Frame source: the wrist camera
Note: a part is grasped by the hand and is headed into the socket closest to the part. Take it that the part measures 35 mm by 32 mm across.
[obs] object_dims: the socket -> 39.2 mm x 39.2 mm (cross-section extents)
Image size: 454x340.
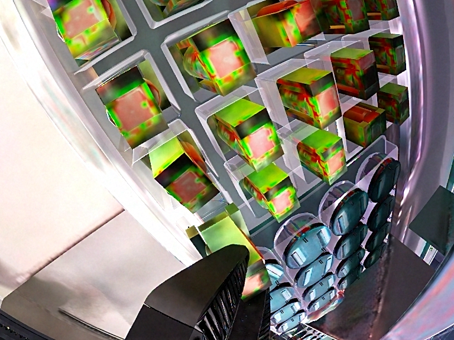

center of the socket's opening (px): (213, 224)
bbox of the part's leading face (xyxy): [187, 203, 239, 249]
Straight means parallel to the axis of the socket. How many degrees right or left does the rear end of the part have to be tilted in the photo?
3° left.
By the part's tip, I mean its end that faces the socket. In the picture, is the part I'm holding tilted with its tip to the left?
Yes
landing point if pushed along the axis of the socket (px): (213, 224)
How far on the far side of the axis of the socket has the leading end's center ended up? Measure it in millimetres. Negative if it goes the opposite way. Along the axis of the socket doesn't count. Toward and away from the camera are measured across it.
0.0
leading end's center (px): (214, 227)
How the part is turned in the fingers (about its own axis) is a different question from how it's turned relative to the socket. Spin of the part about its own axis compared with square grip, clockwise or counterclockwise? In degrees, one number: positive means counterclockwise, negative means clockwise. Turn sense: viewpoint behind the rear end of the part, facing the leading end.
-6
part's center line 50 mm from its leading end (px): (250, 280)
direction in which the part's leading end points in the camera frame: [-0.42, -0.40, 0.82]
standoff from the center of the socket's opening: 3.4 mm
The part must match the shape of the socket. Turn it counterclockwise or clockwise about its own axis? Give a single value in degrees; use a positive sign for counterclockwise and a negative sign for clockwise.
5
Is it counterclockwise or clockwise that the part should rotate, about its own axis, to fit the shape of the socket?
counterclockwise
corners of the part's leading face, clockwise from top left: (187, 226), (228, 203), (239, 227), (202, 249)
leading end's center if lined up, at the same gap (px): (214, 227)
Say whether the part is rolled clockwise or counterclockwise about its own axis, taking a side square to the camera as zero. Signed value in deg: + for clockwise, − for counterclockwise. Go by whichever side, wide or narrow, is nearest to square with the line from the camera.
3
